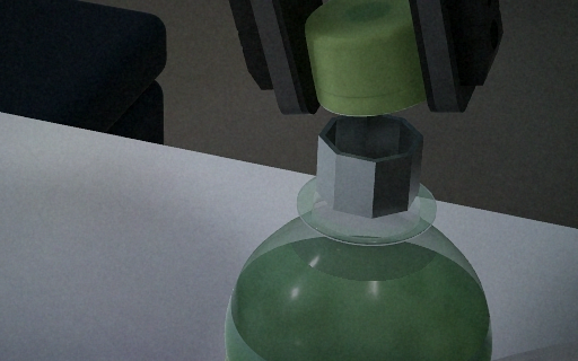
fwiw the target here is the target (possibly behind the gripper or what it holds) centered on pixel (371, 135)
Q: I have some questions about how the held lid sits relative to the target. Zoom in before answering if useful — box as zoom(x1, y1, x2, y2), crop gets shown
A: zoom(250, 0, 500, 250)
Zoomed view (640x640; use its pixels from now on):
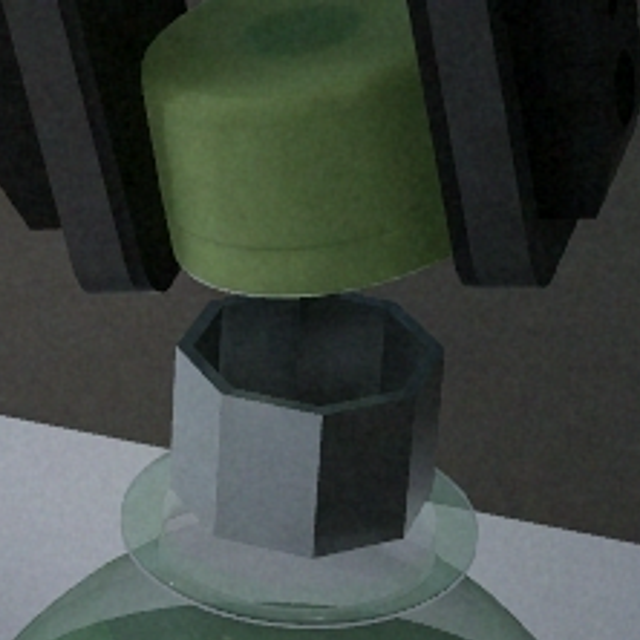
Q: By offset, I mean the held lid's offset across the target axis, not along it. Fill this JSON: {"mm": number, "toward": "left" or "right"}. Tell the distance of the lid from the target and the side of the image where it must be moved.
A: {"mm": 1.5, "toward": "left"}
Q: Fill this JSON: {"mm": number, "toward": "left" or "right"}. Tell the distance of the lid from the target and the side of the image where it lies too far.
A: {"mm": 1.5, "toward": "right"}
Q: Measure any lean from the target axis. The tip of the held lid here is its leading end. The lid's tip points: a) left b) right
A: b
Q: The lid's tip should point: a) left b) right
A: a
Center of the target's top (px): [310, 347]
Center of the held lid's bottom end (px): [336, 217]
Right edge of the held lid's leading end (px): [502, 193]
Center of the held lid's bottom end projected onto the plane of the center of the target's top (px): [327, 351]
